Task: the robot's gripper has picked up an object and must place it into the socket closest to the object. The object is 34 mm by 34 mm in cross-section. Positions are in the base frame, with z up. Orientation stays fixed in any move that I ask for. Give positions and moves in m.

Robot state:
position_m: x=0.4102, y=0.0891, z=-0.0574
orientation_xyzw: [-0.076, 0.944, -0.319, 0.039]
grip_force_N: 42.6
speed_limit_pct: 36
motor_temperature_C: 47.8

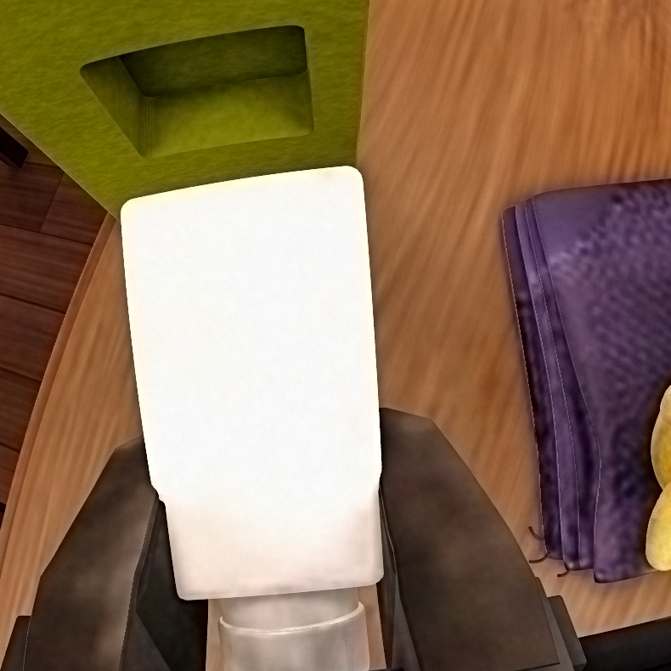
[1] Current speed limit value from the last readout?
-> 36%
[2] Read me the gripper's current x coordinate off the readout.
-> 0.4102 m
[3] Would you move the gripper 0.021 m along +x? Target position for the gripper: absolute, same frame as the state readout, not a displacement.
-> x=0.4312, y=0.0891, z=-0.0574
